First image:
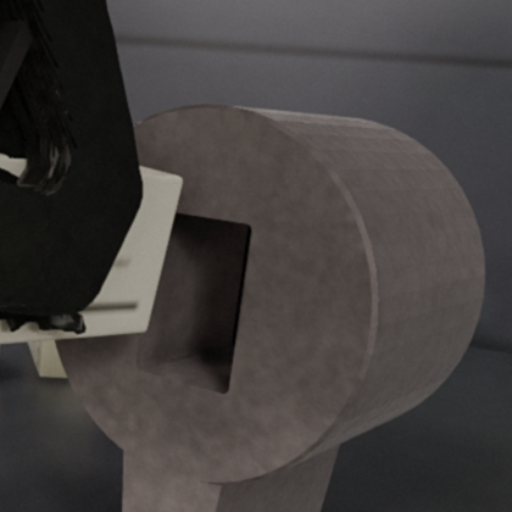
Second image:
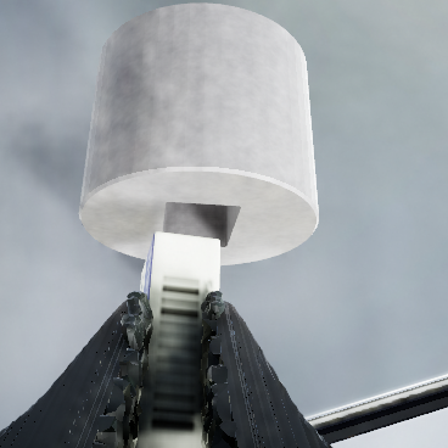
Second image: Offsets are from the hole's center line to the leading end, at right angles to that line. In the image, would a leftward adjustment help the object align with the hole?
No
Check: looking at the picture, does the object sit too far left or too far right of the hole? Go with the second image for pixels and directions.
Too far left
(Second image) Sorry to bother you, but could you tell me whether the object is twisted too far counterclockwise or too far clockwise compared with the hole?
Clockwise
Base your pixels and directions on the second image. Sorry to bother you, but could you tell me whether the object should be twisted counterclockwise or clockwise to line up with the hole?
Counterclockwise
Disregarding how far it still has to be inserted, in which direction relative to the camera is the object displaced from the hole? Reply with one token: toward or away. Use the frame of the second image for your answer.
toward
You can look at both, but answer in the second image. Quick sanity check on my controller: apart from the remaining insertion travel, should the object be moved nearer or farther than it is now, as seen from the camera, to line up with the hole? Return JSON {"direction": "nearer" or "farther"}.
{"direction": "farther"}
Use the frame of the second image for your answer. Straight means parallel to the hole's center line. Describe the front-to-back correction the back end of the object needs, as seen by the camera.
Leaning away from the camera
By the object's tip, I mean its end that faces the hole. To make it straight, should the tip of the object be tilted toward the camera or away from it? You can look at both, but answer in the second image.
The tip should be tilted 3.9° toward the camera.
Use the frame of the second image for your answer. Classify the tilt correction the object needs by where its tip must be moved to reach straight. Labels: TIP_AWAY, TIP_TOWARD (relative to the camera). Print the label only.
TIP_TOWARD
